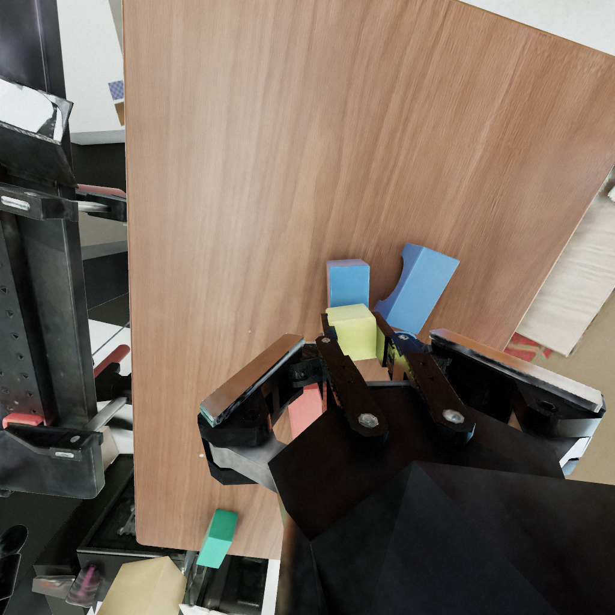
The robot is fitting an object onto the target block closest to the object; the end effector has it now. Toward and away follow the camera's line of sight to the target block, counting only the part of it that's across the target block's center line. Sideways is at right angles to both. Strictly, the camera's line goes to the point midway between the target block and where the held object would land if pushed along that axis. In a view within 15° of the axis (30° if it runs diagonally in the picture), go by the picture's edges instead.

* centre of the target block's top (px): (349, 306)
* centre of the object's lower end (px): (346, 323)
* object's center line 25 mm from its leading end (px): (353, 337)
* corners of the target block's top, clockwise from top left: (329, 267), (370, 264), (367, 342), (331, 344)
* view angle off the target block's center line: 23°
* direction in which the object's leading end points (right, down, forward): [-0.01, -0.30, 0.95]
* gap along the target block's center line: 1.0 mm
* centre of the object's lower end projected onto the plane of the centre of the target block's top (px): (346, 322)
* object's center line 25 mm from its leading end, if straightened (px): (353, 339)

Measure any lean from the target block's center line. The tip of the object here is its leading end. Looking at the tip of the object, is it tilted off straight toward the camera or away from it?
Away

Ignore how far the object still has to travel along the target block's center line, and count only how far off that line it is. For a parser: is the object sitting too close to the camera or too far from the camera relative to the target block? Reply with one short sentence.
It is too far from the camera.

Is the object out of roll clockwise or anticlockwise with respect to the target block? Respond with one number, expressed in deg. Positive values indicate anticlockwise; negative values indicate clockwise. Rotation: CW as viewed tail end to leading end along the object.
5

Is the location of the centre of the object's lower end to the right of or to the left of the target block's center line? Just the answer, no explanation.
left

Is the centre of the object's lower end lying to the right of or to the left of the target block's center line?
left

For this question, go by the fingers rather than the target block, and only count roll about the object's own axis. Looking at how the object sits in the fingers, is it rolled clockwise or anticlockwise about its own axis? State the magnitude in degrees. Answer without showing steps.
anticlockwise, 7°
